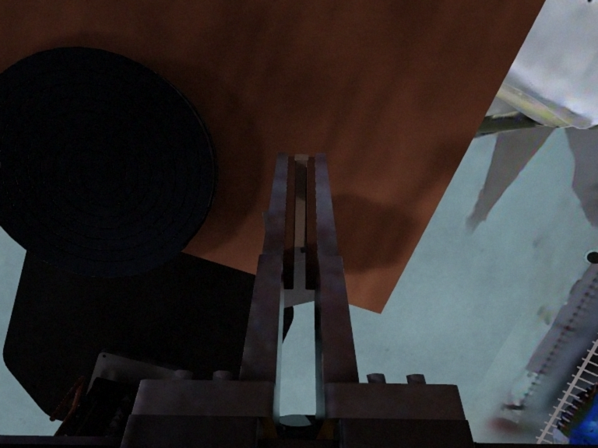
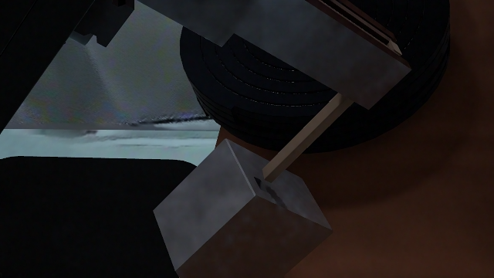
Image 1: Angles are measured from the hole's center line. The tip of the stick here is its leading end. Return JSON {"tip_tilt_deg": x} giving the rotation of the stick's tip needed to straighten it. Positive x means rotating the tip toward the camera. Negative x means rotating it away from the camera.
{"tip_tilt_deg": 9.1}

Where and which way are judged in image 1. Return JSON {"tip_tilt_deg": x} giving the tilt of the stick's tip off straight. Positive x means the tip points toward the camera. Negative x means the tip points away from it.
{"tip_tilt_deg": -9.1}

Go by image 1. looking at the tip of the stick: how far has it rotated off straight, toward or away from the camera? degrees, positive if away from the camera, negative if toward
+9.1°

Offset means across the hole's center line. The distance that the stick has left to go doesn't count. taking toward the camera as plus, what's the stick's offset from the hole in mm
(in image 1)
-2 mm

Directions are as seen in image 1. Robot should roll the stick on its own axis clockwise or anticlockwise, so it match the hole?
anticlockwise

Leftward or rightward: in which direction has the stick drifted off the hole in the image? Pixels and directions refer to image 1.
Leftward

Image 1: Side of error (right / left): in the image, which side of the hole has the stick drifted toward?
Left

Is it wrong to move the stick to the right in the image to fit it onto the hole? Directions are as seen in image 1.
No

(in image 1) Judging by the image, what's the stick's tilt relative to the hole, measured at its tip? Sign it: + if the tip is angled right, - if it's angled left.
-7.0°

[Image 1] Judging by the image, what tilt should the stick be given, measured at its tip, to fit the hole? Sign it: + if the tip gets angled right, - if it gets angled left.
7.0°
